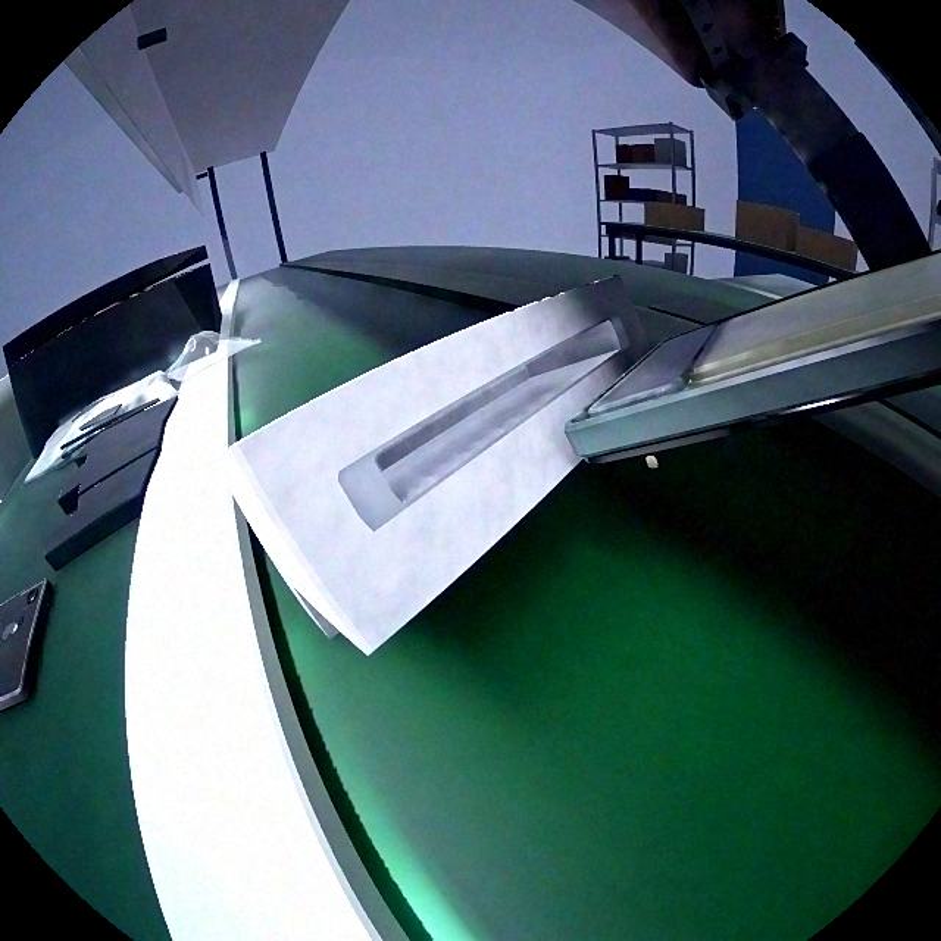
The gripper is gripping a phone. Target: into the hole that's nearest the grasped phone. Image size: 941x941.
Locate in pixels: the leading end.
[630, 386]

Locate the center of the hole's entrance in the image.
[538, 382]

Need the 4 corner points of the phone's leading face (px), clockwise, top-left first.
[555, 429], [660, 341], [670, 363], [573, 467]

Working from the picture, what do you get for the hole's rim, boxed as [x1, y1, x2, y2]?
[372, 319, 622, 506]

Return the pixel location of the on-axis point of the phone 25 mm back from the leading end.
[720, 357]

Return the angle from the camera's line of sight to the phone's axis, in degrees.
65

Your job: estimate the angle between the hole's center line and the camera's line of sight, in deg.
49

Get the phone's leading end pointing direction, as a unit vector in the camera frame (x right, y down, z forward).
[-0.62, 0.16, 0.77]

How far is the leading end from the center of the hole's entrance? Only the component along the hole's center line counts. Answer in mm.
3.8 mm

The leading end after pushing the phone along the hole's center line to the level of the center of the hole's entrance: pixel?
[618, 388]

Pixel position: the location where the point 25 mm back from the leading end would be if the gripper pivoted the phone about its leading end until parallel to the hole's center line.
[721, 365]

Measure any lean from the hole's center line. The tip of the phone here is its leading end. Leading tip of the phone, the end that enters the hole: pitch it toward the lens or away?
Away

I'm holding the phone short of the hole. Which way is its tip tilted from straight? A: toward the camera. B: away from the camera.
A

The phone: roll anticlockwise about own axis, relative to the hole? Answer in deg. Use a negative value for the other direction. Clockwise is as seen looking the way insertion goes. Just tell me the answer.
-1

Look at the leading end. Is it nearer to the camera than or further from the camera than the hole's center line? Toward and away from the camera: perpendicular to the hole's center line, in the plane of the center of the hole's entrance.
further

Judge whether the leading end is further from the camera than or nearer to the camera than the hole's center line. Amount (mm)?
30.8 mm further

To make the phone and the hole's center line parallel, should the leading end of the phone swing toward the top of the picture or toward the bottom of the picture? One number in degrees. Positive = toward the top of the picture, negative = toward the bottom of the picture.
4

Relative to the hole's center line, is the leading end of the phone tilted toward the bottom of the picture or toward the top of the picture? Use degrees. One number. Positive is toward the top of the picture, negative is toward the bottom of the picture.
-4
